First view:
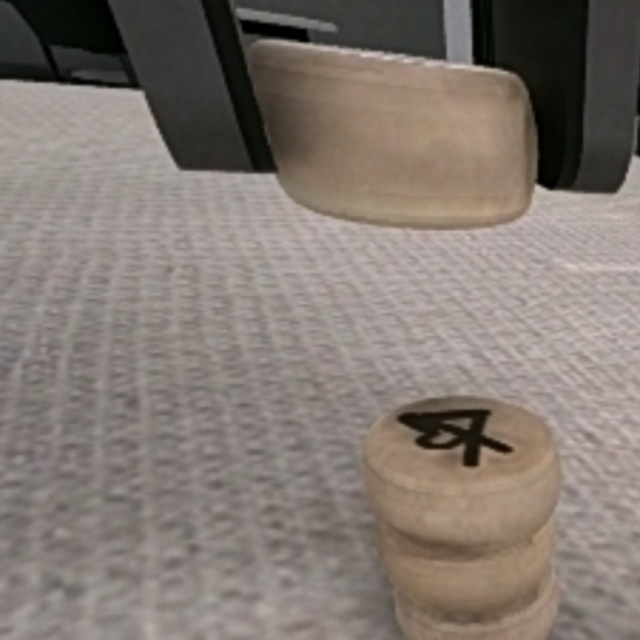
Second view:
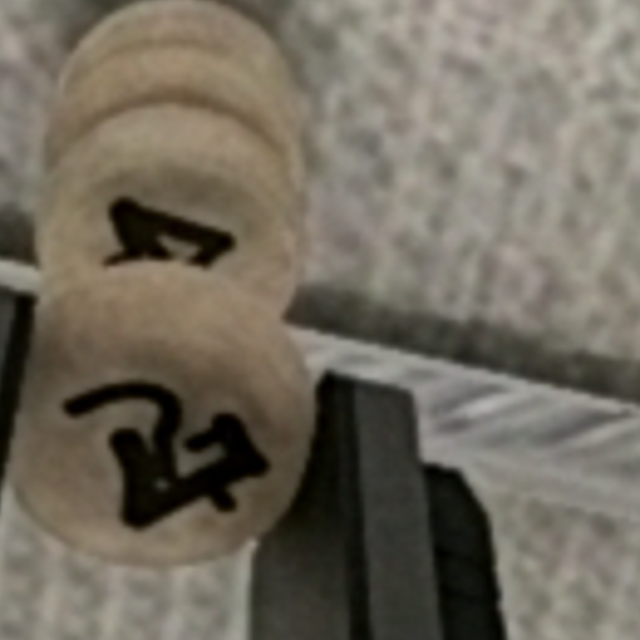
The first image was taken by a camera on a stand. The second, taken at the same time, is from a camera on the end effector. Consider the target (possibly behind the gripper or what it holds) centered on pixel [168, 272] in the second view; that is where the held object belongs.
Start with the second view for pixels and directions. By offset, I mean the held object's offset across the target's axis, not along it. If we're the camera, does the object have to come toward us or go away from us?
away from us
